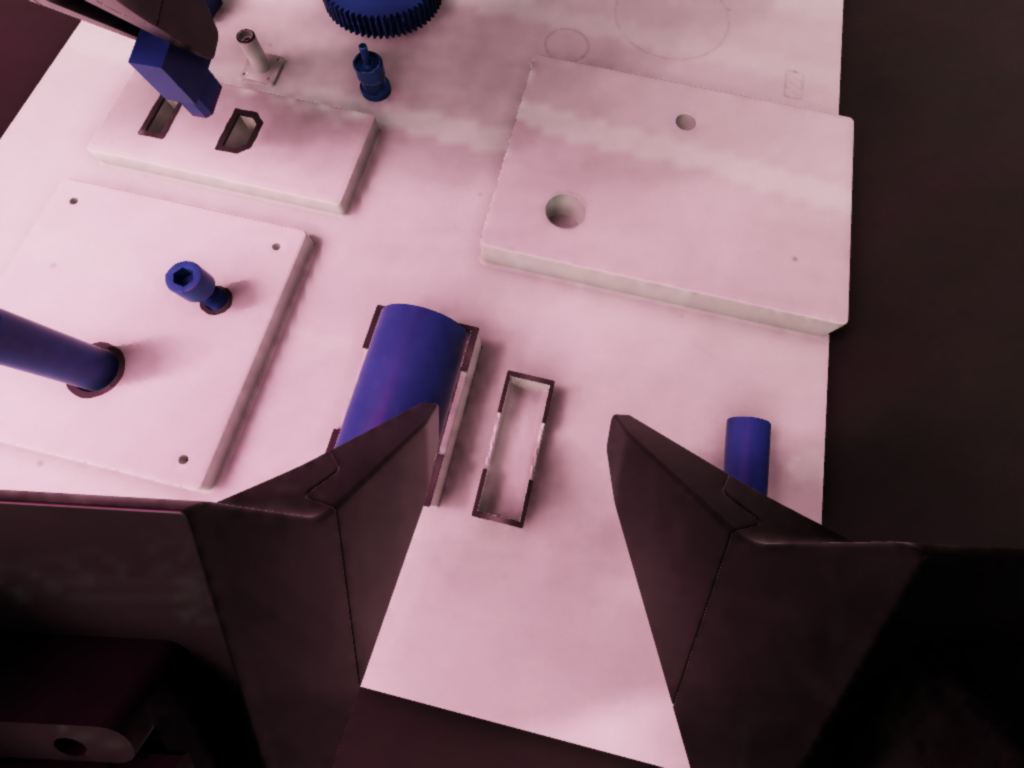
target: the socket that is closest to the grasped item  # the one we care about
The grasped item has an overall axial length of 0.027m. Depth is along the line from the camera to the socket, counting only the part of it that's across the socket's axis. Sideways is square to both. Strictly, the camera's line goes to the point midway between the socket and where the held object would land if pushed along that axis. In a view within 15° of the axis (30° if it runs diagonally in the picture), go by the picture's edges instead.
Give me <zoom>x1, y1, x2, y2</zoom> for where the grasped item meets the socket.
<zoom>90, 0, 290, 200</zoom>
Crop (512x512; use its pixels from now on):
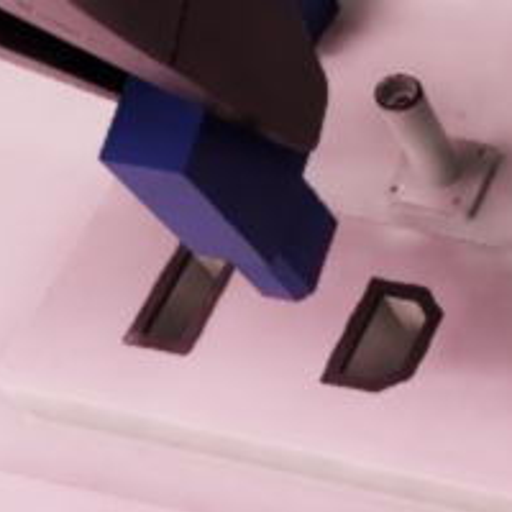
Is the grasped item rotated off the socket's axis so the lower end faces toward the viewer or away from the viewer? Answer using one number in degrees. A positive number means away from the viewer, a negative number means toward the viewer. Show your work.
Lower end at (302, 253)
20 mm back along its center line: (202, 141)
If it were straight, that would be at (211, 126)
The difference has a component of 8.1 px toward the viewer
At about 5.44 px/mm, that's 8.1 / 5.44 = 1.5 mm
Its tail end leans asin(1.5 / 20) = 4° that way, so its lower end points away from the viewer
Answer: 4
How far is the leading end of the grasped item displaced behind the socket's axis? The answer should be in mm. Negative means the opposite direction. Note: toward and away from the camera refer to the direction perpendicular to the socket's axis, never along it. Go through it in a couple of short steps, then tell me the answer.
Lower end at (302, 253), socket at (386, 336)
Gap along the axis ≈ 20.1 mm
Pushed straight in, it lands at (376, 356)
Its miss has a component of 12.8 px toward the viewer
Scale that way ≈ 4.64 px/mm
Offset = 12.8 / 4.64 = 2.8 mm
Answer: -2.8
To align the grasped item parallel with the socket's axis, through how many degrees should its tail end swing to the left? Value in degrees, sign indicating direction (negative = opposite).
-6
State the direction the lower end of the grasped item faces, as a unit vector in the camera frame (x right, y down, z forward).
[0.02, 0.15, 0.99]
